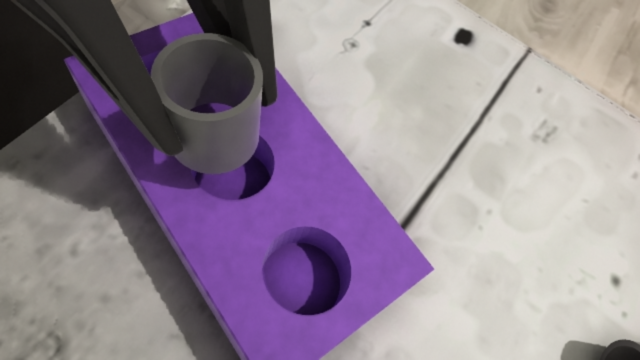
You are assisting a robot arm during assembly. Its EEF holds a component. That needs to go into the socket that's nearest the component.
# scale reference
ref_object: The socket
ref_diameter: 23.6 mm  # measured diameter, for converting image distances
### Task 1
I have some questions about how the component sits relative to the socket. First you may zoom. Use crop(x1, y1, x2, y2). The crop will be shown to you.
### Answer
crop(100, 50, 320, 270)
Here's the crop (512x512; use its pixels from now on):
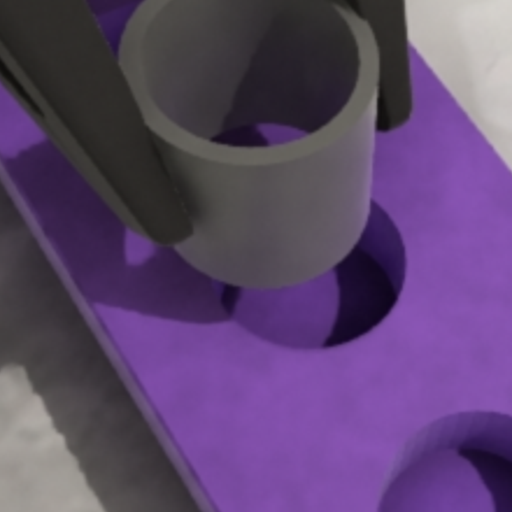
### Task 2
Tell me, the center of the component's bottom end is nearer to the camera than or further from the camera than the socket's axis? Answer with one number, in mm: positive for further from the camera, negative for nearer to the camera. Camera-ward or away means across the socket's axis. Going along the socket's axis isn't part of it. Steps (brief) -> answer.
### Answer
Lower end at (265, 196), socket at (309, 260)
Gap along the axis ≈ 13.1 mm
Pushed straight in, it lands at (270, 252)
Its miss has a component of 9.6 px further from the camera
Scale that way ≈ 7.21 px/mm
Offset = 9.6 / 7.21 = 1.3 mm
Final answer: 1.3
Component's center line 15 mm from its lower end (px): (257, 116)
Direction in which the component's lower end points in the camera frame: [-0.16, 0.43, 0.89]
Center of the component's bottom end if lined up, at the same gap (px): (309, 205)
